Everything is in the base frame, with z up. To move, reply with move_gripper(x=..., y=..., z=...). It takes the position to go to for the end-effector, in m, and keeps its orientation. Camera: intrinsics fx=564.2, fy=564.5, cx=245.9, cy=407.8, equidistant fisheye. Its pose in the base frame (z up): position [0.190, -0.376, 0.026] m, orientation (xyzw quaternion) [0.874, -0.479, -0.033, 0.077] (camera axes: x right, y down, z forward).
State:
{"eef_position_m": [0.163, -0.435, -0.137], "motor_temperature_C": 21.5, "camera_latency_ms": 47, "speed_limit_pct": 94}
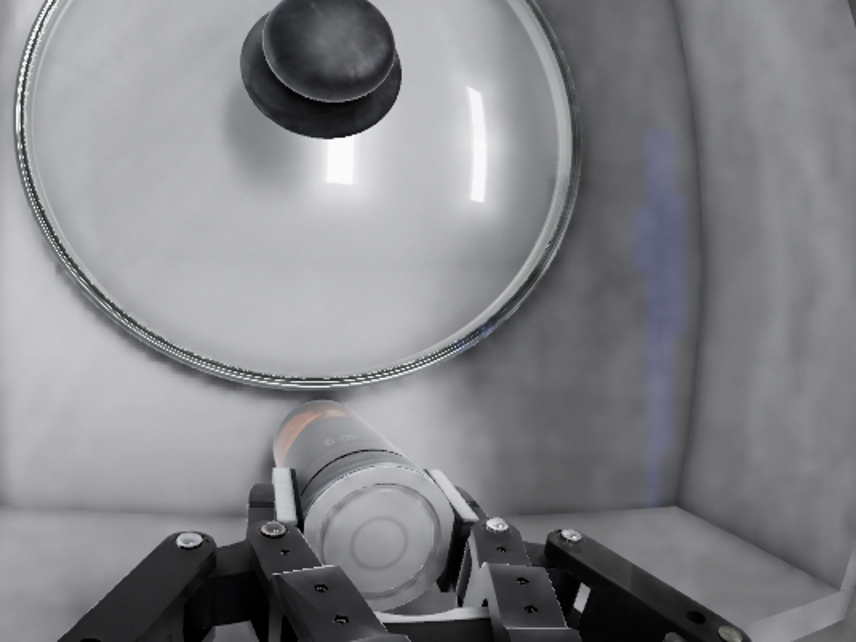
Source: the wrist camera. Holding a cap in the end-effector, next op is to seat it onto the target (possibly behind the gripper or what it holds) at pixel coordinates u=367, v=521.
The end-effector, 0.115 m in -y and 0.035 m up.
move_gripper(x=0.163, y=-0.550, z=-0.102)
